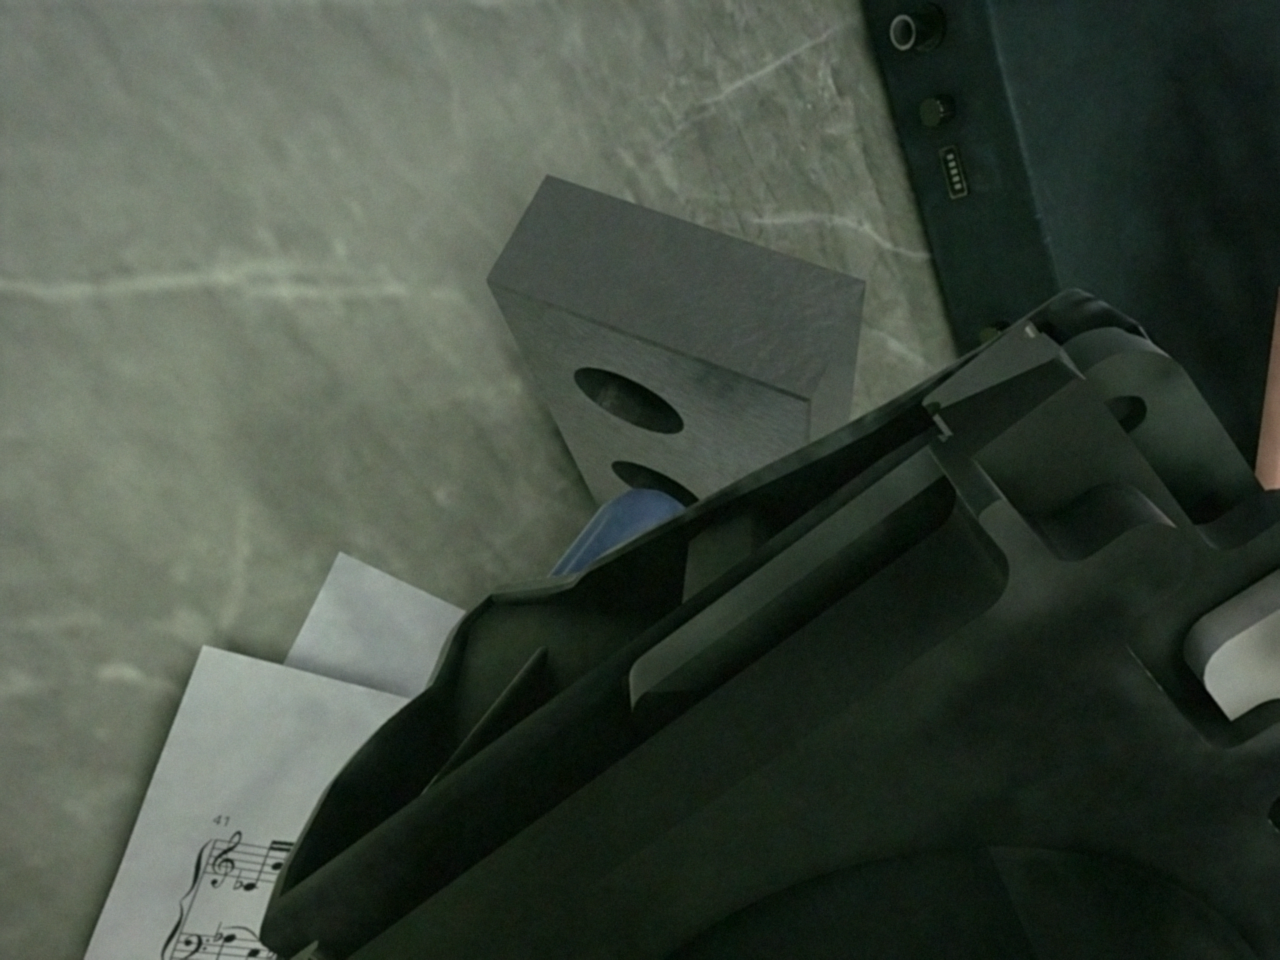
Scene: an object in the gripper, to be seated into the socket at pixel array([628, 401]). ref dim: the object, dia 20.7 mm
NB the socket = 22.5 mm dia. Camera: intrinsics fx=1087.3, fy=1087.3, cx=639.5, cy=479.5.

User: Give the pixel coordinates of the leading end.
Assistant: (673,508)
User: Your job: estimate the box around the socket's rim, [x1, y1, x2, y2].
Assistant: [573, 367, 684, 434]
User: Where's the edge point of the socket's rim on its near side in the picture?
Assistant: (635,381)
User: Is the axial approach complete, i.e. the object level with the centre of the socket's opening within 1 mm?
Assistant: No
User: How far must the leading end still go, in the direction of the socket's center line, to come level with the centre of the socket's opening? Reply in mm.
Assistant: 15 mm
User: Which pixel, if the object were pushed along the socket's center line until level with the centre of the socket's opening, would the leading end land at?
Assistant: (706,439)
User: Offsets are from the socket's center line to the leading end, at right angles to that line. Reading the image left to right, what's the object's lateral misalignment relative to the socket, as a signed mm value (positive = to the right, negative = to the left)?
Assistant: +16 mm
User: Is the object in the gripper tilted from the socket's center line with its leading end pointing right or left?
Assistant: Right
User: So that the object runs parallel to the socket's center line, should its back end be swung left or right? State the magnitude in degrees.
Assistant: Right, 10.4°
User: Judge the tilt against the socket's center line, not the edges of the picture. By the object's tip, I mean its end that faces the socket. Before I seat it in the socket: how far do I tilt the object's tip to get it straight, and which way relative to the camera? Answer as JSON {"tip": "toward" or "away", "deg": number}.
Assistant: {"tip": "toward", "deg": 2.1}
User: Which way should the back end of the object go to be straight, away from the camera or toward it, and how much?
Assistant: Away from the camera, 2.1 degrees.
